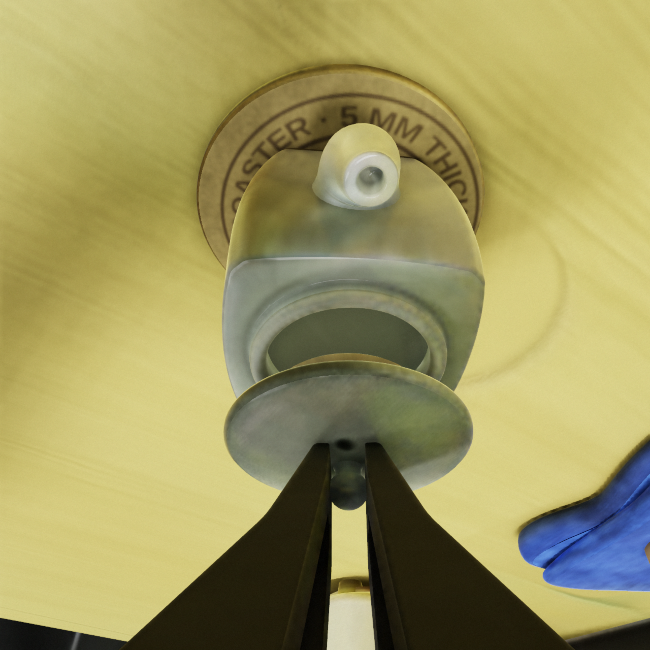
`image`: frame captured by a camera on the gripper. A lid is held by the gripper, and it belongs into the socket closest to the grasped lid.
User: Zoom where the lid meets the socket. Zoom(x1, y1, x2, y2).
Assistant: zoom(170, 280, 470, 580)
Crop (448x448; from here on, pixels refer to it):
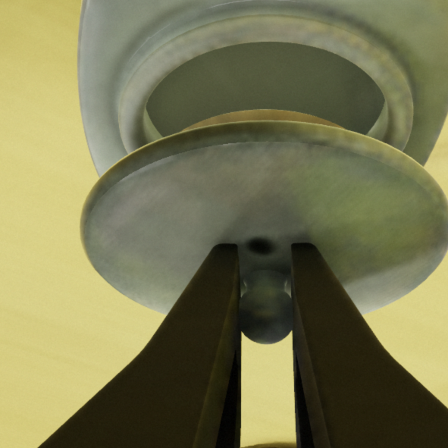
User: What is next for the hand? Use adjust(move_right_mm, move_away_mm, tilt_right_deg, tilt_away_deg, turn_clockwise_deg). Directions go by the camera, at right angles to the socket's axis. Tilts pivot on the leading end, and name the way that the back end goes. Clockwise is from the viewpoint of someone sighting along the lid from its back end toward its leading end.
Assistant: adjust(0.6, -3.2, 0, -2, 0)
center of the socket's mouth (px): [266, 134]
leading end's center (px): [263, 180]
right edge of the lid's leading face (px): [378, 178]
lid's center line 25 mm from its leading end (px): [266, 328]
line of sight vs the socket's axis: 50°
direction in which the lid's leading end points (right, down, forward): [0.01, -0.73, 0.68]
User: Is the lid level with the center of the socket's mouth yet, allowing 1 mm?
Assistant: no
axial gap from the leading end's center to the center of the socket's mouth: 6.7 mm
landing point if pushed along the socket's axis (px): [262, 147]
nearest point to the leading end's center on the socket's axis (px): [267, 167]
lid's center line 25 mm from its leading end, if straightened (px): [267, 326]
